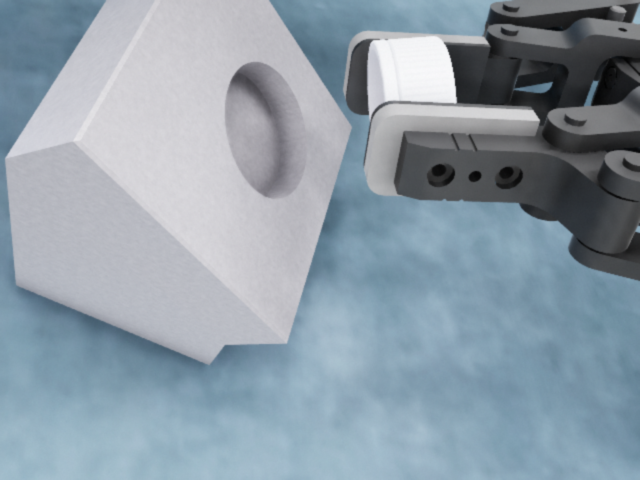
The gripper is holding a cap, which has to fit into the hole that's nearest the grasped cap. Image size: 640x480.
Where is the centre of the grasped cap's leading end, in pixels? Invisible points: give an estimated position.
[376, 107]
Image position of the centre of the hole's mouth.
[269, 130]
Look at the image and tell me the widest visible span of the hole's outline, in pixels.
139 px
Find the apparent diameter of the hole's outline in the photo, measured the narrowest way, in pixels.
78 px
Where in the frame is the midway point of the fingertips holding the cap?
[383, 108]
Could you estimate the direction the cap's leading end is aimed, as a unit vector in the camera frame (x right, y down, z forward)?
[-0.99, 0.10, -0.04]
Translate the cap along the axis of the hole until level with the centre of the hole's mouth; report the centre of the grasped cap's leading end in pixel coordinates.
[268, 130]
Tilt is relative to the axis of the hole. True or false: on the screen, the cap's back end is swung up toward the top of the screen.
False
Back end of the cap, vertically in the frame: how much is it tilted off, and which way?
7°, down
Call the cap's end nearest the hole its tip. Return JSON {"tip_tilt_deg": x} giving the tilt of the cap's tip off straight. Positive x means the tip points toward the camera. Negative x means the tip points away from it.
{"tip_tilt_deg": 34}
